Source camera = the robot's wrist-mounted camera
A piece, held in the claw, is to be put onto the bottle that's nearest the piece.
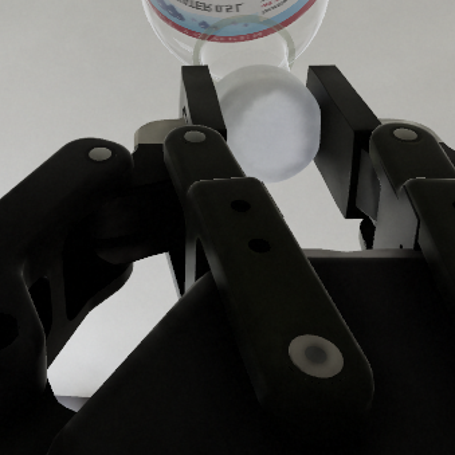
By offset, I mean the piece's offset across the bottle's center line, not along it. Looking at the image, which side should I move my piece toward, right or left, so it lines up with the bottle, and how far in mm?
Left, 1.6 mm

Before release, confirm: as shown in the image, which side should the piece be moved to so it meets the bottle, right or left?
Left

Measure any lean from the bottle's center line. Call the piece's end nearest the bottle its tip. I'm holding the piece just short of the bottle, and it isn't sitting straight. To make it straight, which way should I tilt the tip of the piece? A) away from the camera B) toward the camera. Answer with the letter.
B

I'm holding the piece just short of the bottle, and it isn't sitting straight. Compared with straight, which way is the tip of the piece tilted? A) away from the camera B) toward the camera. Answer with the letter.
A

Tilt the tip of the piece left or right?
Right

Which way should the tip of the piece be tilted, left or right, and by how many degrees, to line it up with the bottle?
Right, 8 degrees

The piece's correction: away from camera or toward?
Toward the camera.

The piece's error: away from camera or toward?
Away from the camera.

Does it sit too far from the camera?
Yes.
